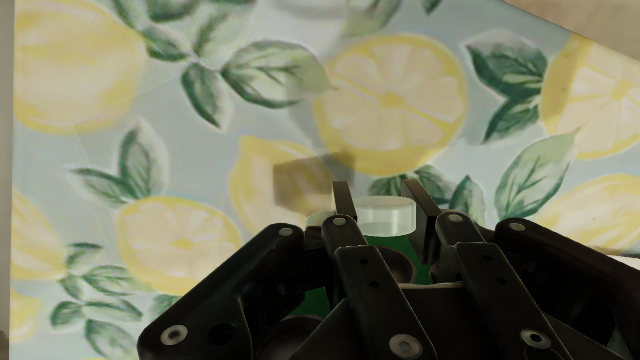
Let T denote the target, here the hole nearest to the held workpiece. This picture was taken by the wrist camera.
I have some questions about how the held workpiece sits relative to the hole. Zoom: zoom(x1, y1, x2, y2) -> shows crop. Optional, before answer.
zoom(310, 190, 460, 340)
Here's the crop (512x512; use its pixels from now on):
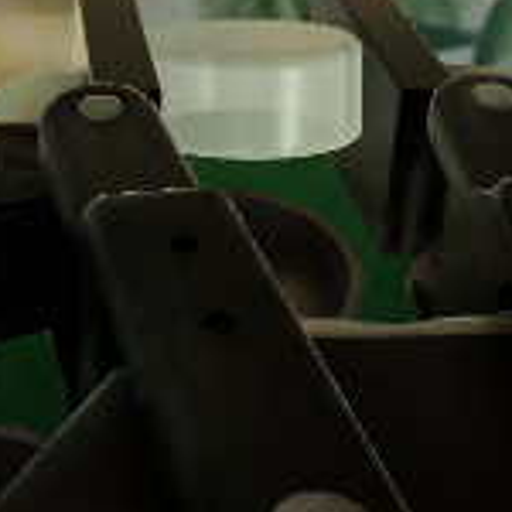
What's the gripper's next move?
Tilt the held workpiece's tail end 3.9° right and 19.8° to the near side, pivoting on its leading end. Shift the held workpiece 3 mm to the far side. Then push it straight in.
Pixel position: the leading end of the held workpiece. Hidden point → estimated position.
(245, 131)
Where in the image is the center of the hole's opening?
(232, 264)
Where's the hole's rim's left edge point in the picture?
(117, 252)
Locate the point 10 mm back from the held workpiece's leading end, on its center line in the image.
(244, 51)
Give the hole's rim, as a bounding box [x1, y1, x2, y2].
[117, 194, 351, 348]
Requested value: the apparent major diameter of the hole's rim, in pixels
235 px
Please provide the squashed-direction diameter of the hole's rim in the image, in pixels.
151 px
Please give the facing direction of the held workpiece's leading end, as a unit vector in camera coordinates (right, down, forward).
[0.03, 0.99, 0.11]
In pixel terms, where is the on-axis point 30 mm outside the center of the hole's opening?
(244, 72)
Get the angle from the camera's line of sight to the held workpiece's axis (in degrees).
76.2°
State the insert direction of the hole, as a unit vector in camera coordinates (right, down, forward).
[0.02, 0.90, 0.44]
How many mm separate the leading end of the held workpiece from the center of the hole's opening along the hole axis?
23 mm
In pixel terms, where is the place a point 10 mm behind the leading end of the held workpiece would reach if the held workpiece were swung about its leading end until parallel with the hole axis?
(249, 61)
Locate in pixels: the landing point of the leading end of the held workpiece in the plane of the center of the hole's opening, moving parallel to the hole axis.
(235, 280)
